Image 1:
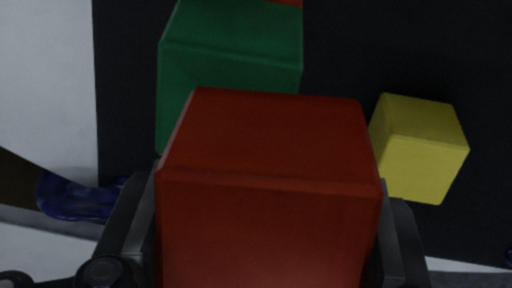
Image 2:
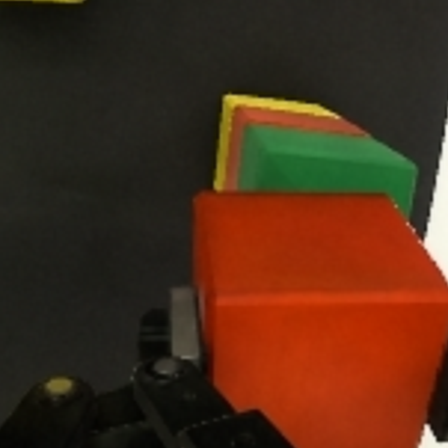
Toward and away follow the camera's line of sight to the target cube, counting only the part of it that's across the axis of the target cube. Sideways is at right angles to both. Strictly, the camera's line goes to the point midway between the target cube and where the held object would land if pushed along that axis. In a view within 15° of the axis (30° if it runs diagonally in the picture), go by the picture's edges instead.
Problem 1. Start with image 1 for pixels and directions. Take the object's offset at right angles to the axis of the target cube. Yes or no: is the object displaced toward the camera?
Yes
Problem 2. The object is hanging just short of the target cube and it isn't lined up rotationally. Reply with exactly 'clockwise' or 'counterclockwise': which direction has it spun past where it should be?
counterclockwise
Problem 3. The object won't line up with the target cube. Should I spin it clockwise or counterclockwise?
Spin it 5° clockwise.
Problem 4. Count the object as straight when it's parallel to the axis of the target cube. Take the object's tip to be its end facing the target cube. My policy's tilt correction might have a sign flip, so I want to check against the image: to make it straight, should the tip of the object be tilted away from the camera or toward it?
The tip should be tilted toward the camera.
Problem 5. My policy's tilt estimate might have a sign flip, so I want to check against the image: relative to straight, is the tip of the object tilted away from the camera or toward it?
The tip is tilted away from the camera.
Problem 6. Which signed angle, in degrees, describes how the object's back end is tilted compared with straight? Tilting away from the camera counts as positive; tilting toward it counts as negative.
-9°
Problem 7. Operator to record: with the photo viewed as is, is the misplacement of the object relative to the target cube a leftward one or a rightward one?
Rightward
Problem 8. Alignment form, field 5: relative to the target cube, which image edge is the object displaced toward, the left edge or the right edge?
Right edge
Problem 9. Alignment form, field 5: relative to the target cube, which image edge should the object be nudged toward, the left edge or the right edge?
Left edge
